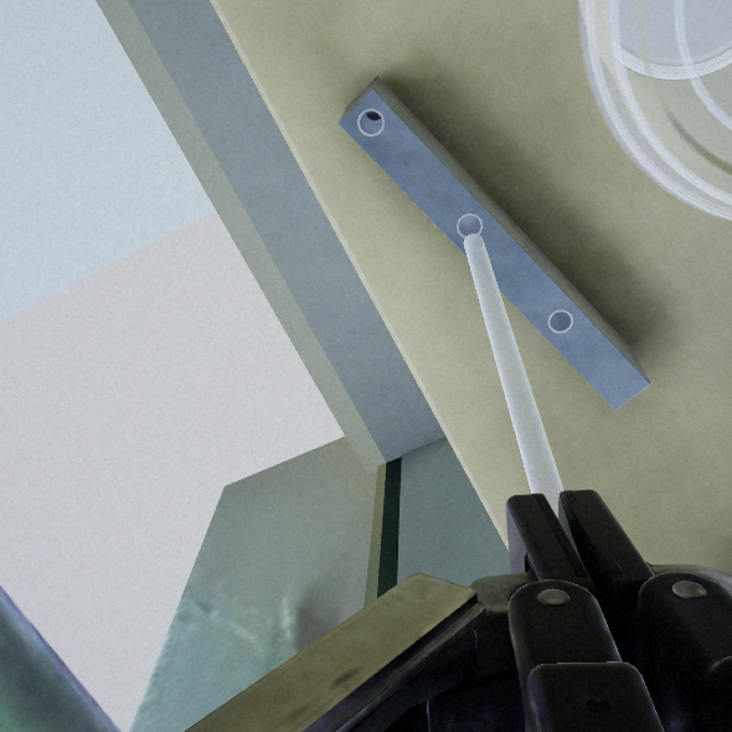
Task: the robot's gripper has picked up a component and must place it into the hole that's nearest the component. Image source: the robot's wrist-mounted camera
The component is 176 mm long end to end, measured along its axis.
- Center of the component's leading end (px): (473, 242)
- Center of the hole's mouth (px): (469, 226)
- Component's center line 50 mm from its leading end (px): (495, 317)
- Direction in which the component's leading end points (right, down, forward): [0.00, -0.52, 0.85]
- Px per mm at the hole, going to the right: 3.3
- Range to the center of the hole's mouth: 28.3 cm
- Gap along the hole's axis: 6 mm
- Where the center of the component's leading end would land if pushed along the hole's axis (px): (472, 237)
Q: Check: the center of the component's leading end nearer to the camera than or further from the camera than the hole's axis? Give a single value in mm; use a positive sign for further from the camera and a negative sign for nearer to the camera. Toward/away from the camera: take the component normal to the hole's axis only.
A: 4
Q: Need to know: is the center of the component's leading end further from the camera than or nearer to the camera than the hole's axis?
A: Further
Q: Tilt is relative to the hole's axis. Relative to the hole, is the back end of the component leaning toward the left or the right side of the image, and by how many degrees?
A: Toward the right side, 3 degrees
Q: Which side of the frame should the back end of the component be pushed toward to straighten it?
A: Left
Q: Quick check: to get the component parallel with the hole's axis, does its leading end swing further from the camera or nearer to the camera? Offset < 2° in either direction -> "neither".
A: Further
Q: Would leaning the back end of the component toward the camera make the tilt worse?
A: No
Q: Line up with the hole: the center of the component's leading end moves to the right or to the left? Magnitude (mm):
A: 0 mm
